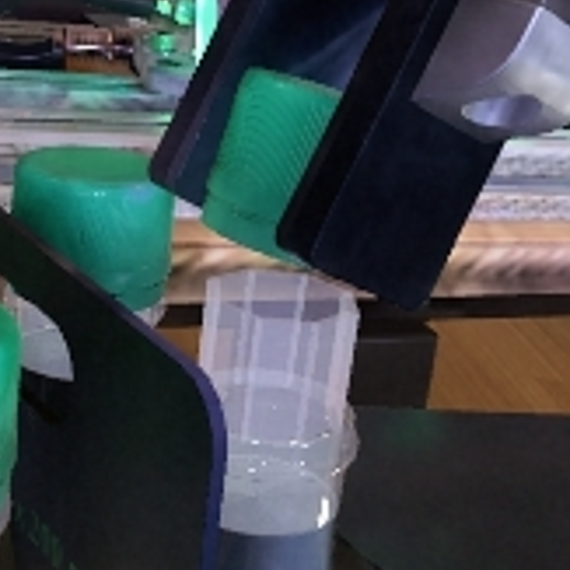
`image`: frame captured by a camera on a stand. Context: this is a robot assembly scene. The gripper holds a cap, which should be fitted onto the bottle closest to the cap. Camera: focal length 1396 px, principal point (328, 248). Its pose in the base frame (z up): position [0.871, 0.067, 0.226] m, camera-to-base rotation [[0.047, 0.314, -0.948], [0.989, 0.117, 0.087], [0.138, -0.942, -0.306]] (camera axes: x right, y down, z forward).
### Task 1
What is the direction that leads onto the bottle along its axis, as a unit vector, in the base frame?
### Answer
[0.00, 0.00, -1.00]
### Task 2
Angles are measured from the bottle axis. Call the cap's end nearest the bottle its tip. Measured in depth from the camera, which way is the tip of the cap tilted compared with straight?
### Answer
Toward the camera
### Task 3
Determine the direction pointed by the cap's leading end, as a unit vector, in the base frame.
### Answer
[0.13, -0.17, -0.98]
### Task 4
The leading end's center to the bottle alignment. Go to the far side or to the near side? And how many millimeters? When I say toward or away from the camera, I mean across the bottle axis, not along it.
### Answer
0.1 mm to the near side
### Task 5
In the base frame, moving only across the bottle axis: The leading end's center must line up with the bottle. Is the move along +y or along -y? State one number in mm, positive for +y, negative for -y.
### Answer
-0.5
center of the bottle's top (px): (282, 295)
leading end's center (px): (292, 246)
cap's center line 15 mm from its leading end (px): (327, 137)
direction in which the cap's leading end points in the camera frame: [-0.30, 0.94, 0.16]
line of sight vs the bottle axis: 70°
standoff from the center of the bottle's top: 6.9 mm
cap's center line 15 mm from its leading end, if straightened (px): (308, 135)
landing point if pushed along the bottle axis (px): (286, 295)
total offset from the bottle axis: 0.5 mm
